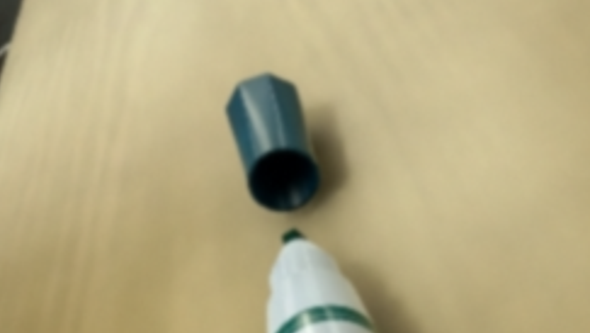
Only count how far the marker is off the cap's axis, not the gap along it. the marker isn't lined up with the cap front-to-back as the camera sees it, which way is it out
back, away from the camera

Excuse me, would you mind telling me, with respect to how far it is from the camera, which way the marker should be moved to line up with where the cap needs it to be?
Nearer the camera
